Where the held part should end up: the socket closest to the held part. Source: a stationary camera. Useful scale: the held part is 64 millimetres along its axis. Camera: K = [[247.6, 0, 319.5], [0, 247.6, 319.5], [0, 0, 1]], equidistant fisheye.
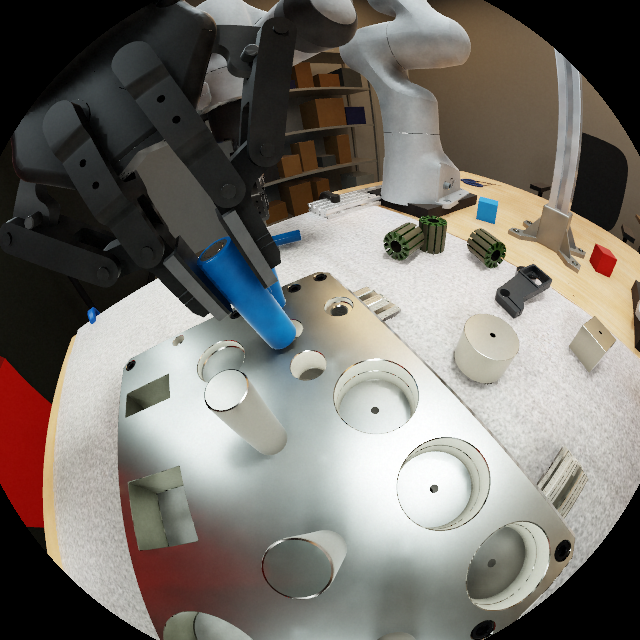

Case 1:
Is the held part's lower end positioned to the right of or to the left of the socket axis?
left
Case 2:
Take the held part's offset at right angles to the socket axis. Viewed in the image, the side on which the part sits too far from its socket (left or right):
Left
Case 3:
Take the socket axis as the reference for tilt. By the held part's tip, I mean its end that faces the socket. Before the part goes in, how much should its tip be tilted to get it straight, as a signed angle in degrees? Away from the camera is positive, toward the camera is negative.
-2°
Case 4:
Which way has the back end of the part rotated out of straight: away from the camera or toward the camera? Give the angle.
Toward the camera, 2°
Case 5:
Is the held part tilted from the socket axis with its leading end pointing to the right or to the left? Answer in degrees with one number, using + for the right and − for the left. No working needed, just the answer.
14
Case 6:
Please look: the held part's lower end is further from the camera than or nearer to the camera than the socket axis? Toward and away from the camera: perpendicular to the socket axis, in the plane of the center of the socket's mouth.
nearer
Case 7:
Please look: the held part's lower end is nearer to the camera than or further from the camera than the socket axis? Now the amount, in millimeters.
nearer, 6.8 mm
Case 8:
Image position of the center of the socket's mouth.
x=287, y=330
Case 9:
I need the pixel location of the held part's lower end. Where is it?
x=282, y=336
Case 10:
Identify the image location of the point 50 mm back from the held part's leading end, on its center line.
x=230, y=272
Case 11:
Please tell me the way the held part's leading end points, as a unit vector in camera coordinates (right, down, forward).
[0.36, 0.60, 0.72]
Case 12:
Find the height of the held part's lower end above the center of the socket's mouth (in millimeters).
3.3 mm
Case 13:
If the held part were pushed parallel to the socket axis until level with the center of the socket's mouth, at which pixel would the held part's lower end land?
x=283, y=340
